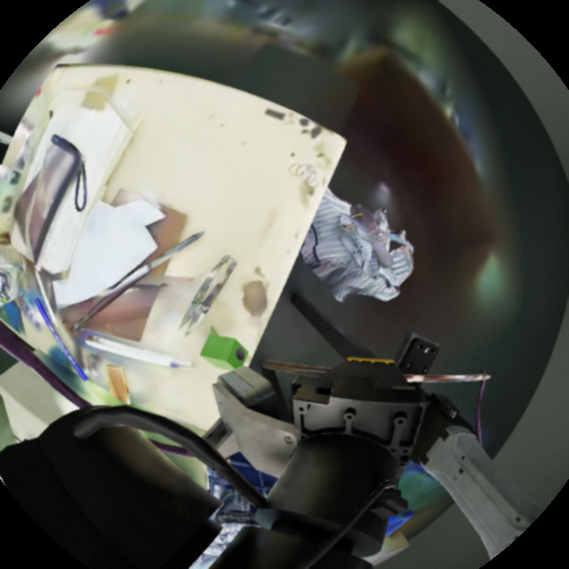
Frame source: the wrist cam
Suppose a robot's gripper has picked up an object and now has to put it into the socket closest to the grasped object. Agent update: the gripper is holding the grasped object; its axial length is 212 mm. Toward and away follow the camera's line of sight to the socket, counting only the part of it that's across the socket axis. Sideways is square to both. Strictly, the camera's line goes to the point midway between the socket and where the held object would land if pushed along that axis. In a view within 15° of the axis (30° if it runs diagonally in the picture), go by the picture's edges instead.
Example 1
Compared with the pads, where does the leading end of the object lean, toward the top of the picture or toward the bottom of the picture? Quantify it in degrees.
0 deg

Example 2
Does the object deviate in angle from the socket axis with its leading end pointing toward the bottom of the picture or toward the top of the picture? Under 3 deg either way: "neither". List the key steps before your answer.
Leading end at (264, 363)
50 mm back along its center line: (312, 371)
If it were straight, that would be at (312, 370)
The difference has a component of 0.2 px toward the bottom of the picture
At about 1.08 px/mm, that's 0.2 / 1.08 = 0.2 mm
Its tail end leans asin(0.2 / 50) = 0° that way
Answer: neither

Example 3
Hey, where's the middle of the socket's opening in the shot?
(240, 354)

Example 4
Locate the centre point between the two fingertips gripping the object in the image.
(370, 375)

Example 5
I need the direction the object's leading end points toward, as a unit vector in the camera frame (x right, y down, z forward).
[-0.91, 0.00, 0.42]

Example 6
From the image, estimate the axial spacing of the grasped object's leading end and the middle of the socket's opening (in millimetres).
28.4 mm

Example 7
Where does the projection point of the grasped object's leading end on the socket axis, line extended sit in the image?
(264, 358)

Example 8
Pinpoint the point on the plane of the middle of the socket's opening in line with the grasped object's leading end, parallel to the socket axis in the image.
(240, 359)
